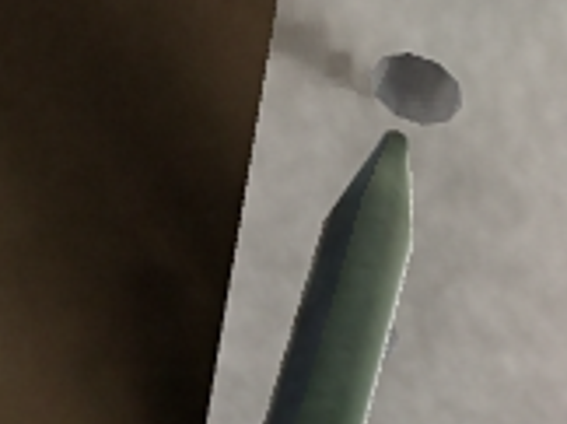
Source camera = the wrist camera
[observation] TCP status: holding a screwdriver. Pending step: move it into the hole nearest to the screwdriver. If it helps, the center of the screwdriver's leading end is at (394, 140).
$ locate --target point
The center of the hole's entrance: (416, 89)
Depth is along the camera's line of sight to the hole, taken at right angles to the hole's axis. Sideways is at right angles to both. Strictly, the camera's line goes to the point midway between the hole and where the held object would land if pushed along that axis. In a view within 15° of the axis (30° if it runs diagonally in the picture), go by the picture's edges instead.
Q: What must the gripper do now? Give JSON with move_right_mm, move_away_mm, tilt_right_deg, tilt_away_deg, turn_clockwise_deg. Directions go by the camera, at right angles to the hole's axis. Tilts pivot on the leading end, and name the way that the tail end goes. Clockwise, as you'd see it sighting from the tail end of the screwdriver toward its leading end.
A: {"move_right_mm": -0.1, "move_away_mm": -2.5, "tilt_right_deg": -6, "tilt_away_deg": 5, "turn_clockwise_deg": 0}
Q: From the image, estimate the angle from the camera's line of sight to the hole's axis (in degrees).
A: 47.5°
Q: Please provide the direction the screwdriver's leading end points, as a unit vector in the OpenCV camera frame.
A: [0.12, -0.71, 0.69]
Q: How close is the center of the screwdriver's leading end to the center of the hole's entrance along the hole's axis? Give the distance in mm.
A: 2.9 mm
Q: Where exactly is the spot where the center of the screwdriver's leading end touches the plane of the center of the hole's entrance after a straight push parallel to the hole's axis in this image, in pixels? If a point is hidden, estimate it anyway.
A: (407, 111)
